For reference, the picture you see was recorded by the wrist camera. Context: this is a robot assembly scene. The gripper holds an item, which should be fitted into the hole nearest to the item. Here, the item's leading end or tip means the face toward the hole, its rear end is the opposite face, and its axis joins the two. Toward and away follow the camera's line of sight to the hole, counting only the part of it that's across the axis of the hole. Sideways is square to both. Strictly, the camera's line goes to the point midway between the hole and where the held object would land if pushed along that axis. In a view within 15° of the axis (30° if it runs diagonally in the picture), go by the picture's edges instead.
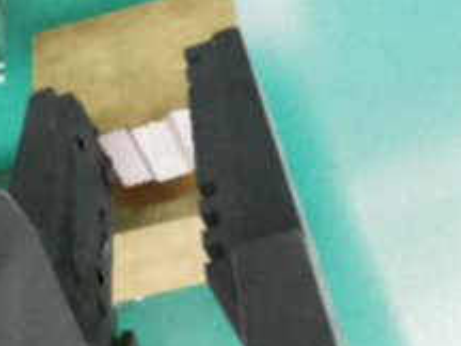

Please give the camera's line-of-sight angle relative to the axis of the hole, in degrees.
35
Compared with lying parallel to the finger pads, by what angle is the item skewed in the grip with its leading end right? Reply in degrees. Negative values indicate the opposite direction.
0
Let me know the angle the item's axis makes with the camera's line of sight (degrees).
49
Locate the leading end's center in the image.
(179, 168)
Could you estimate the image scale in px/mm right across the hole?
6.3
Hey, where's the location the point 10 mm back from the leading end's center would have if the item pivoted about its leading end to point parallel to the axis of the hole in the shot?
(160, 127)
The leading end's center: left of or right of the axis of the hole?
right
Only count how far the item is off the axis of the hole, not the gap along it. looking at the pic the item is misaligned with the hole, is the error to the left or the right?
to the right
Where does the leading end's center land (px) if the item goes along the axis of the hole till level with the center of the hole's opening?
(199, 210)
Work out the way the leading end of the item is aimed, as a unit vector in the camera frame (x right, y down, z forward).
[0.34, 0.70, 0.63]
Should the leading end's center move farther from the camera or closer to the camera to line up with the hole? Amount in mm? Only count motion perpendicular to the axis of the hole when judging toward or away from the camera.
8.7 mm farther
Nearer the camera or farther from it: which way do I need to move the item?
Farther from it.
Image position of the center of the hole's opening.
(158, 179)
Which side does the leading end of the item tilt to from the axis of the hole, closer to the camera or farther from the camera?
closer
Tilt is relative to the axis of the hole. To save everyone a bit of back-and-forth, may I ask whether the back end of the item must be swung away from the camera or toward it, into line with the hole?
Toward
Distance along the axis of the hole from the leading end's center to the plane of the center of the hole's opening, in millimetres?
12.5 mm
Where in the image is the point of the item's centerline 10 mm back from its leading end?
(153, 117)
